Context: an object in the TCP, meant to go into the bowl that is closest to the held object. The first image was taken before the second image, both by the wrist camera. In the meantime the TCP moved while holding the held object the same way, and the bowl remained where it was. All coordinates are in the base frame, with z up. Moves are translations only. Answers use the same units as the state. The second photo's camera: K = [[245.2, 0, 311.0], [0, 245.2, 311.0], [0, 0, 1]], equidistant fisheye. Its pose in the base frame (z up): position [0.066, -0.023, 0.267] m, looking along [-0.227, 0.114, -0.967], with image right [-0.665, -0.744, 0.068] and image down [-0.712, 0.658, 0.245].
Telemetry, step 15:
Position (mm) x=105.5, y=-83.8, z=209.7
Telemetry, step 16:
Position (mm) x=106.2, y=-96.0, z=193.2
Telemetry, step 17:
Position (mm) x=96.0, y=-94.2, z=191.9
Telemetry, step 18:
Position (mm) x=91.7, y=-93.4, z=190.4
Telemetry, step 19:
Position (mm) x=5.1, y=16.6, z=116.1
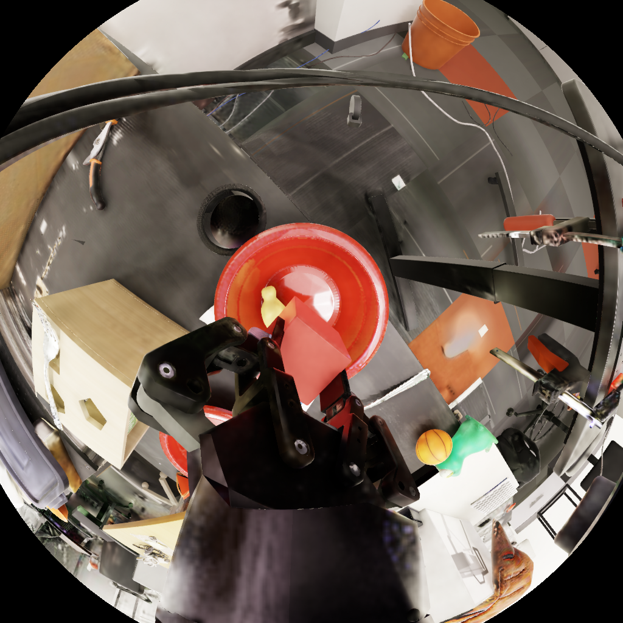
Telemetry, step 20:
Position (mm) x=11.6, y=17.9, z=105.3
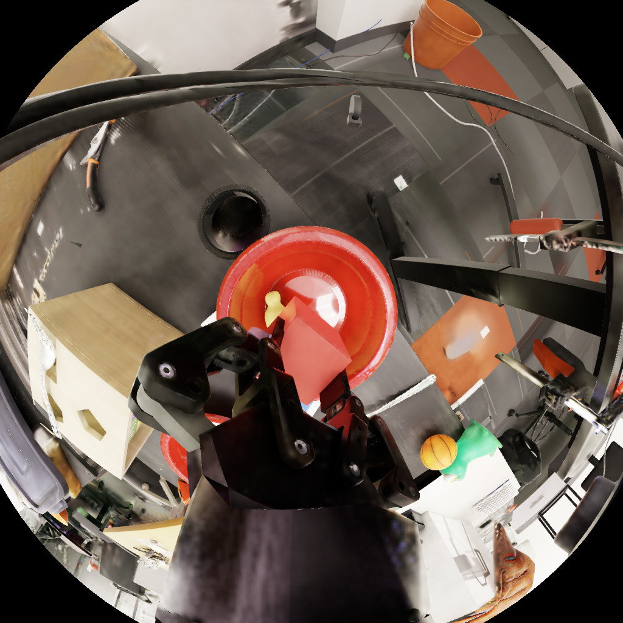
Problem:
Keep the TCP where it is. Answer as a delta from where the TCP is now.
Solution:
x=0.0, y=0.0, z=0.0

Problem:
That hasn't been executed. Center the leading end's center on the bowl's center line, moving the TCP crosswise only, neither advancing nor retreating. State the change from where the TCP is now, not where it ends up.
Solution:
x=-4.7, y=-7.1, z=0.0
